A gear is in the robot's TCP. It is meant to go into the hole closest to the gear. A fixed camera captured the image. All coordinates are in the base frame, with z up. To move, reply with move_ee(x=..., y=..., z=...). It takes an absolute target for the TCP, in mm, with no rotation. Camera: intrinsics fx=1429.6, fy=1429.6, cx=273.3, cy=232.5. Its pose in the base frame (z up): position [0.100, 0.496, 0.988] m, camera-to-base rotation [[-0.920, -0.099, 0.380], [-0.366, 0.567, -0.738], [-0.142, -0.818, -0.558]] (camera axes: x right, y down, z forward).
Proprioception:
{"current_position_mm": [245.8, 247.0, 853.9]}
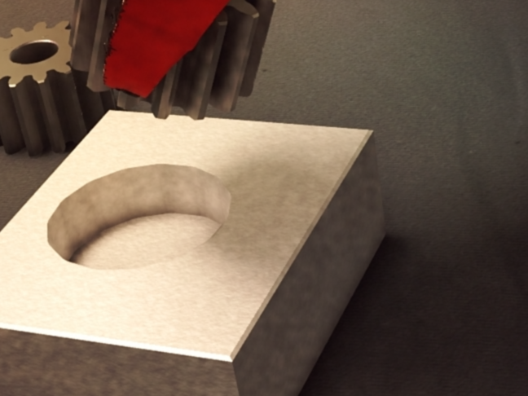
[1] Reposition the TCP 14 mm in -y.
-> move_ee(x=245.8, y=233.0, z=853.9)
